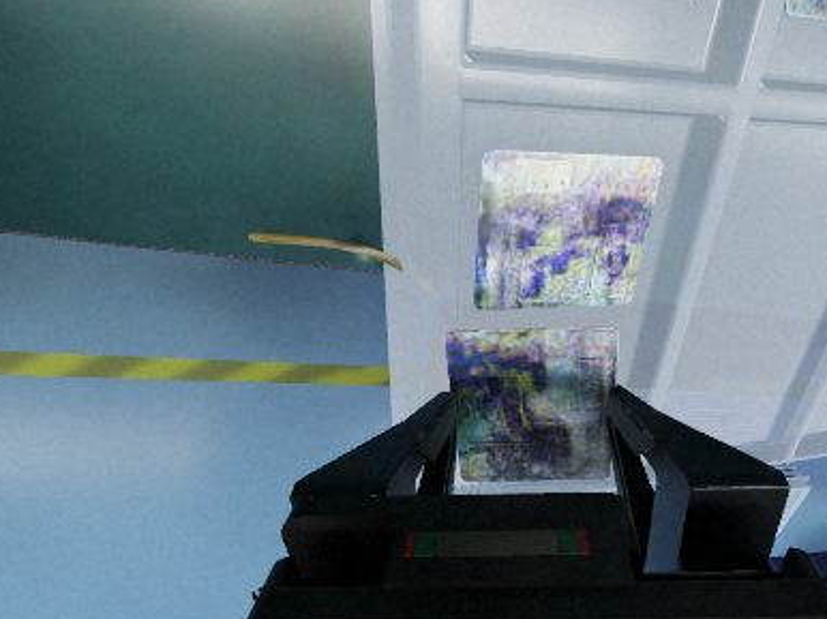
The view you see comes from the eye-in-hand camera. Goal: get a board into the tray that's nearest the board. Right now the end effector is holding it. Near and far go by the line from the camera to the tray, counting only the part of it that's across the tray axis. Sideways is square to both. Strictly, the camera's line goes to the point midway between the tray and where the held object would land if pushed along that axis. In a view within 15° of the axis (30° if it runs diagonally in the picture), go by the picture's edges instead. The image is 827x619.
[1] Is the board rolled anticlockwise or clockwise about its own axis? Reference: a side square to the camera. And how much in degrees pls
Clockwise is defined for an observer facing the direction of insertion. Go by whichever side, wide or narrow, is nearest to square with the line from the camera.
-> 0°

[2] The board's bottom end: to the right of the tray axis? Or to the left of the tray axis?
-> left

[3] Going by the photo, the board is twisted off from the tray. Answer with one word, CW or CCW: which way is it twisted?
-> CCW

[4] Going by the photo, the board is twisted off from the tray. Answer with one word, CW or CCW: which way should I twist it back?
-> CW

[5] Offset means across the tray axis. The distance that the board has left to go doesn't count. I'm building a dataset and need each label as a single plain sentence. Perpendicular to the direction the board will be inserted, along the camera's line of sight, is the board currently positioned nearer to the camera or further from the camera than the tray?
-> It is positioned further from the camera.

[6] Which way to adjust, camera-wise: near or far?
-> Near.

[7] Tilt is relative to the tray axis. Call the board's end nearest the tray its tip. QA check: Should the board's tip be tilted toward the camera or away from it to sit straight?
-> The tip should be tilted 11° toward the camera.

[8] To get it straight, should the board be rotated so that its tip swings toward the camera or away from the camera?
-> Toward the camera

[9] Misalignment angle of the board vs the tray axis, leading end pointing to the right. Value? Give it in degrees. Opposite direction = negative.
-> 13

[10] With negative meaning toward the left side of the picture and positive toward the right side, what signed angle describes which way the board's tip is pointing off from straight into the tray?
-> +13°

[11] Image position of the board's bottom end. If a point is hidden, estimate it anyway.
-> (533, 410)

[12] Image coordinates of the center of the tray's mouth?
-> (566, 347)

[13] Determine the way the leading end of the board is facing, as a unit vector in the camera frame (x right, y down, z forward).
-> [0.02, -0.47, 0.88]

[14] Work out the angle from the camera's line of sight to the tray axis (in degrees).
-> 39°

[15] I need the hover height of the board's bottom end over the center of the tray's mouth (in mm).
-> 18 mm

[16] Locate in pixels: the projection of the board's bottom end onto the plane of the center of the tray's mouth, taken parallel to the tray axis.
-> (519, 381)
